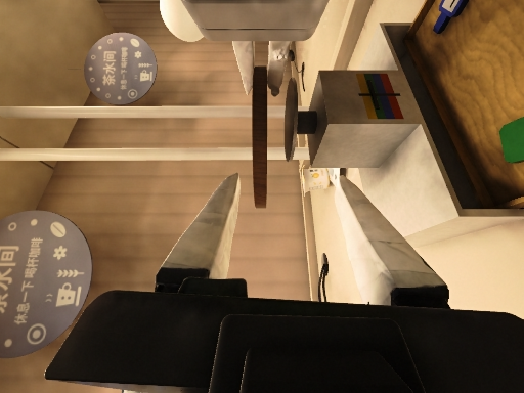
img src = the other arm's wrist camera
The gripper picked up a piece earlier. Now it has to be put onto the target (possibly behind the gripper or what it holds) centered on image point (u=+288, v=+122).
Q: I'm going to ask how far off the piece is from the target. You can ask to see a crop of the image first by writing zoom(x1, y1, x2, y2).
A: zoom(170, 20, 370, 220)
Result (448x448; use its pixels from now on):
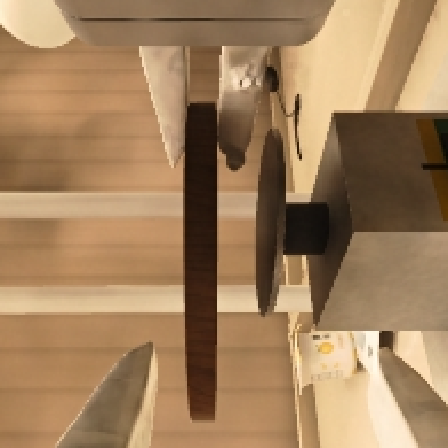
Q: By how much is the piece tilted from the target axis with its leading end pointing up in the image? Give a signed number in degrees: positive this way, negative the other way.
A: 0
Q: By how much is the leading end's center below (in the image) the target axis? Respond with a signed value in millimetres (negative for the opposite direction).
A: +19.8
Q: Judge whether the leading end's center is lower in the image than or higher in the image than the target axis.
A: lower
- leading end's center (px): (215, 275)
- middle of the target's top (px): (264, 229)
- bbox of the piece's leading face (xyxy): [214, 102, 217, 421]
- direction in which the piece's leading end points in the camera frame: [1.00, 0.00, -0.01]
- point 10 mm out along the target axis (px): (241, 229)
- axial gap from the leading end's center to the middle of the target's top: 21.4 mm
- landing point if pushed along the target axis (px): (261, 275)
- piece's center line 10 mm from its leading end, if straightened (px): (193, 275)
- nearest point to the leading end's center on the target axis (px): (215, 229)
